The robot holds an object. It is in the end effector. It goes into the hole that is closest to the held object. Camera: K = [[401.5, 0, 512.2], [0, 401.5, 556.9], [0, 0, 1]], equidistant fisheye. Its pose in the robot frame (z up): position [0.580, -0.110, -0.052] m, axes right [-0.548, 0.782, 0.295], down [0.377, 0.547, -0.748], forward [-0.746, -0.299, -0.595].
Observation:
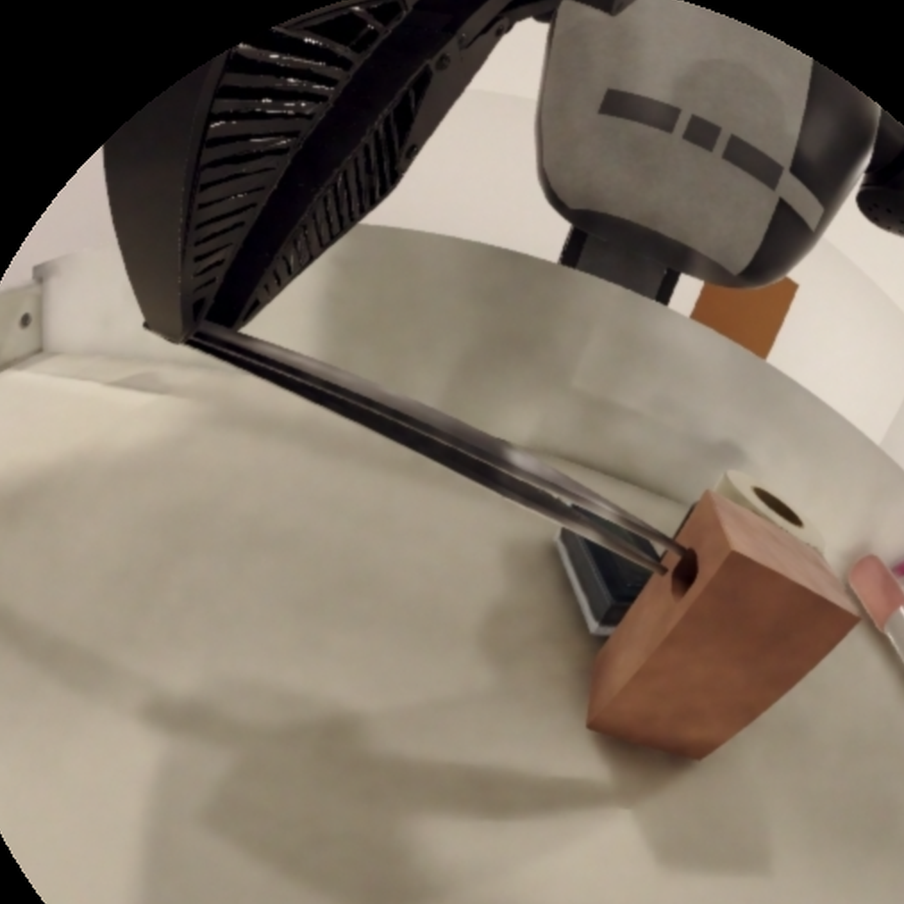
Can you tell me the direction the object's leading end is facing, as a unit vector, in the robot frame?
[-0.50, 0.84, -0.19]
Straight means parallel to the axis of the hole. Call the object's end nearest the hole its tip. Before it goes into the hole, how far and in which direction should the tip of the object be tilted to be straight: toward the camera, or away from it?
14° toward the camera
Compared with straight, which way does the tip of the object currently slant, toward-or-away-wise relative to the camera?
Away from the camera
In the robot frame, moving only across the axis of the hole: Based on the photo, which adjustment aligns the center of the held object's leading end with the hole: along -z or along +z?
-z
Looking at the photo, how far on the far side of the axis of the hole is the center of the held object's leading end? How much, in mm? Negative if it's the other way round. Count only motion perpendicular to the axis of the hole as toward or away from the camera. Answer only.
1
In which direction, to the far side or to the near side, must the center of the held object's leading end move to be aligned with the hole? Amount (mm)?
Near side, 1 mm
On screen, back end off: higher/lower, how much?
Higher, 5°
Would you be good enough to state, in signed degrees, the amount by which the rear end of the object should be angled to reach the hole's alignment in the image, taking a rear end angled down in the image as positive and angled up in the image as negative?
+5°
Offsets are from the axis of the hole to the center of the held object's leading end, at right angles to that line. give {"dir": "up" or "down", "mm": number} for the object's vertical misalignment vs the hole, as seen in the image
{"dir": "up", "mm": 1}
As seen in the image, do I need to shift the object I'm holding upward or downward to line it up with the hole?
downward
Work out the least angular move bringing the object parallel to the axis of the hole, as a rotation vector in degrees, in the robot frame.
[10, 4, -9]
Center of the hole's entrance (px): (683, 574)
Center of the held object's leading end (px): (674, 562)
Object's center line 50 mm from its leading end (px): (440, 437)
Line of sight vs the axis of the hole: 67°
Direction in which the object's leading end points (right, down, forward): [0.88, 0.42, 0.24]
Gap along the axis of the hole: 2 mm
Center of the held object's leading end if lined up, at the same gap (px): (673, 569)
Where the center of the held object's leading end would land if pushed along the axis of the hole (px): (684, 567)
